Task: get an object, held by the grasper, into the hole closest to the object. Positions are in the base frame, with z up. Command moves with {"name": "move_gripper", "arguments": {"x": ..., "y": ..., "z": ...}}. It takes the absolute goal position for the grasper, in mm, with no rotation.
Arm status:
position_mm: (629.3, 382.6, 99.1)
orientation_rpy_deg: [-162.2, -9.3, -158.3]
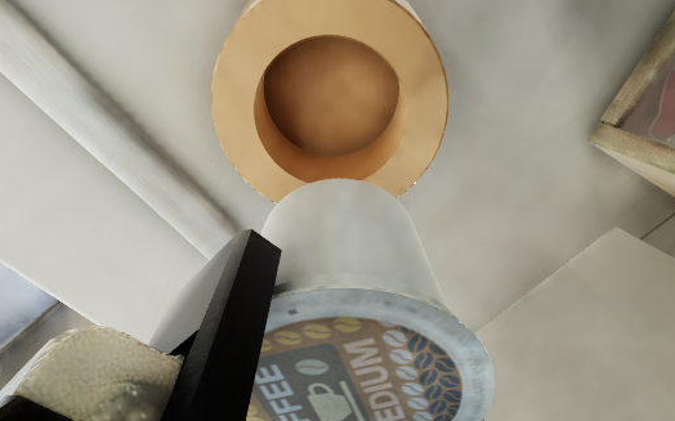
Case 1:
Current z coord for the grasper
99.1
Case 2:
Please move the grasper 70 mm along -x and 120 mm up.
{"name": "move_gripper", "arguments": {"x": 559.3, "y": 382.6, "z": 219.1}}
